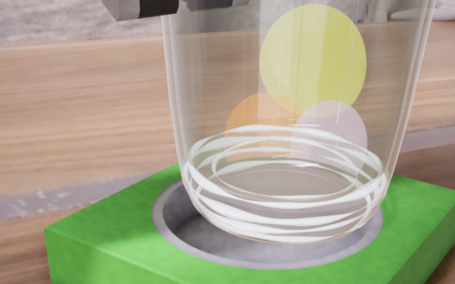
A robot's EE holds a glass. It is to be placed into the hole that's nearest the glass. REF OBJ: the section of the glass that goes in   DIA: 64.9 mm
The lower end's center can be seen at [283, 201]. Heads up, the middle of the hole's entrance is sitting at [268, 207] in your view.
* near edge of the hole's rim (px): [265, 263]
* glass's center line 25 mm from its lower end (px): [288, 127]
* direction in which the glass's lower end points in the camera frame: [-0.07, 0.90, 0.43]
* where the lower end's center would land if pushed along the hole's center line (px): [283, 206]

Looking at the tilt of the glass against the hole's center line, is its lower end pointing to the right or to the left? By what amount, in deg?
1° left
